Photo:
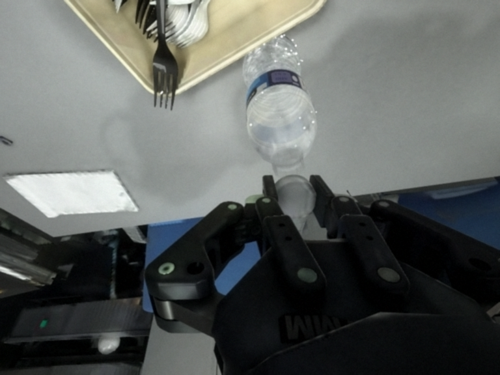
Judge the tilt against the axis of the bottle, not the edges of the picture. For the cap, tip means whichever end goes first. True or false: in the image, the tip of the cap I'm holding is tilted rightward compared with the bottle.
False
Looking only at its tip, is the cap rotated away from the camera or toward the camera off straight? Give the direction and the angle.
Away from the camera, 24°
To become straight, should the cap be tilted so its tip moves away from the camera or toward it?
It should be tilted so its tip moves toward the camera.
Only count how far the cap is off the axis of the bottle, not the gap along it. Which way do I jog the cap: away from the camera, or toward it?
toward
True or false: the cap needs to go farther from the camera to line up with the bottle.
False
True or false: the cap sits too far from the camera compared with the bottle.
True
